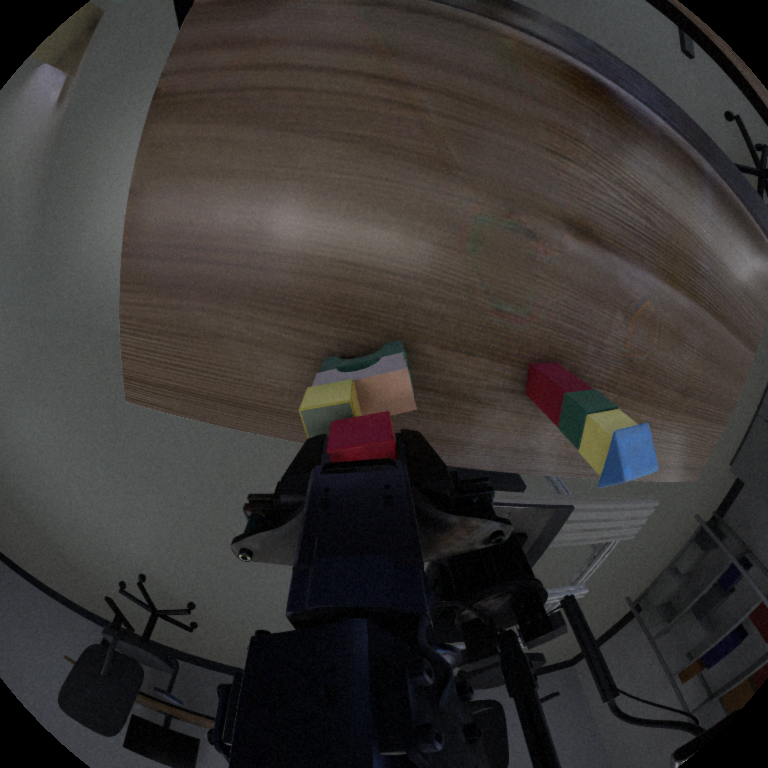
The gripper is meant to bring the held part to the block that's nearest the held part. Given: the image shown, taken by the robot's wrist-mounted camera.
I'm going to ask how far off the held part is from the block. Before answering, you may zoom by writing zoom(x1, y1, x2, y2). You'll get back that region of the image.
zoom(230, 290, 470, 530)
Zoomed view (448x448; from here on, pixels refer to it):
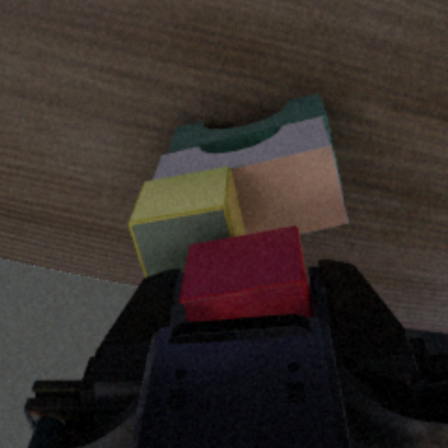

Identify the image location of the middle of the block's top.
x=188, y=259

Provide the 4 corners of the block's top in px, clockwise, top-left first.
x=126, y=222, x=227, y=205, x=248, y=293, x=154, y=308

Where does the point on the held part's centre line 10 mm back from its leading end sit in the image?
x=253, y=296

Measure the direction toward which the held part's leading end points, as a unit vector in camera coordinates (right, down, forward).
[-0.05, -0.36, 0.93]

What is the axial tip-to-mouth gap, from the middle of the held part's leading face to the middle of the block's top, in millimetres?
5.2

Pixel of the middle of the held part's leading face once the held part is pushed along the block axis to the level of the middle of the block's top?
x=252, y=268

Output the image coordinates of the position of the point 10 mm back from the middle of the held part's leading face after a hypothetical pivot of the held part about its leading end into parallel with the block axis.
x=253, y=297

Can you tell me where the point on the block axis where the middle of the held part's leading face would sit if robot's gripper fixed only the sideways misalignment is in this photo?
x=187, y=268

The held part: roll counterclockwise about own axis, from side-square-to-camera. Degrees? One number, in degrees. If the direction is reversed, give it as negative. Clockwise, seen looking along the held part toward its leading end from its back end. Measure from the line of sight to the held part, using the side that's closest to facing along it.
11

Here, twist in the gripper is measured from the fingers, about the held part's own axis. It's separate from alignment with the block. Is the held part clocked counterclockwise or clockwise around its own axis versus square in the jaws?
counterclockwise

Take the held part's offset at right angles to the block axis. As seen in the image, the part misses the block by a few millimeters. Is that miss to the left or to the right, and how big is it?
To the right, 18.8 mm

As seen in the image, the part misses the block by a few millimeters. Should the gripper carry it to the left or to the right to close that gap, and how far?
To the left, 18.8 mm

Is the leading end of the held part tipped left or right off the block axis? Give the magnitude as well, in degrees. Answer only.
0°

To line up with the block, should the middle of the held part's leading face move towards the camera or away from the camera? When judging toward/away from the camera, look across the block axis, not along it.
towards

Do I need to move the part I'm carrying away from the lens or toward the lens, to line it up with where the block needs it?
I need to move it toward the lens.

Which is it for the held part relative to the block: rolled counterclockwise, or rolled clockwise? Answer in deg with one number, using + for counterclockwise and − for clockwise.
0
